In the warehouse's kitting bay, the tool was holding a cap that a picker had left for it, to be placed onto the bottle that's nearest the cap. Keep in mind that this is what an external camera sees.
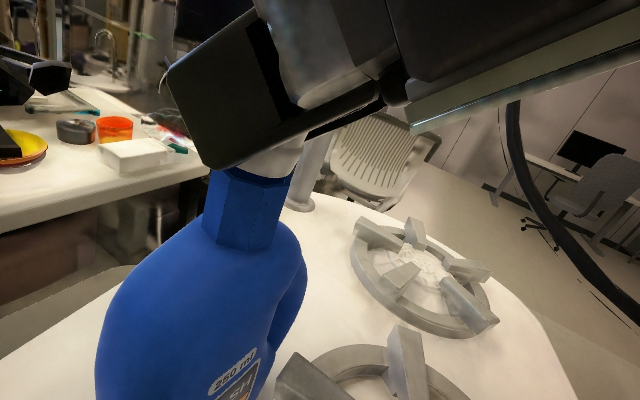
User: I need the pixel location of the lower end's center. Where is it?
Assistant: [247, 147]
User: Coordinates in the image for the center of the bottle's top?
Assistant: [255, 168]
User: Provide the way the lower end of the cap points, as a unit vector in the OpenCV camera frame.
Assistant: [-0.52, 0.75, 0.41]
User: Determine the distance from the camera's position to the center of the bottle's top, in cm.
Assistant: 7.8 cm
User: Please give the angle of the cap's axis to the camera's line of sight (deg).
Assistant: 67
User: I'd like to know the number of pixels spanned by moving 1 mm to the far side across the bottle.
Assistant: 1.6
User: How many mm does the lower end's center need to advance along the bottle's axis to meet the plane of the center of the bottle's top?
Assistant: 3.4 mm
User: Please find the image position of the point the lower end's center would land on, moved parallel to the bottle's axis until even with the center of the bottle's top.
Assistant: [244, 159]
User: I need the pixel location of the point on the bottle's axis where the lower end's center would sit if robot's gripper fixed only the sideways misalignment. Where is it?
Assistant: [258, 156]
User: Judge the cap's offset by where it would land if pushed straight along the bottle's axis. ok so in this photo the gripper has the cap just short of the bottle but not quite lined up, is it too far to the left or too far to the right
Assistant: too far to the left
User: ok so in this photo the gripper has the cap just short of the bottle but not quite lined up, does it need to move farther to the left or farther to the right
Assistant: farther to the right
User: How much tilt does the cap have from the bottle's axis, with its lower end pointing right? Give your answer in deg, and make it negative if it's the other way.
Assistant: -12
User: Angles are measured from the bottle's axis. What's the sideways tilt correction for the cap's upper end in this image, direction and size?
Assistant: Left, 12°
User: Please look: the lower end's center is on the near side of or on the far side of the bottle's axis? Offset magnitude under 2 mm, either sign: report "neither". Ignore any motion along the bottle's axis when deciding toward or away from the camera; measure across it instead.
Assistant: Far side
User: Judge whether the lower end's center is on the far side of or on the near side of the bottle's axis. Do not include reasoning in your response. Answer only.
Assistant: Far side
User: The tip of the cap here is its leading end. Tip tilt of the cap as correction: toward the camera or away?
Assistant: As correction, the tip should be tilted 3° toward the camera.
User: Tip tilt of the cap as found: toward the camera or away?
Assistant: As found, the tip is tilted 3° away from the camera.
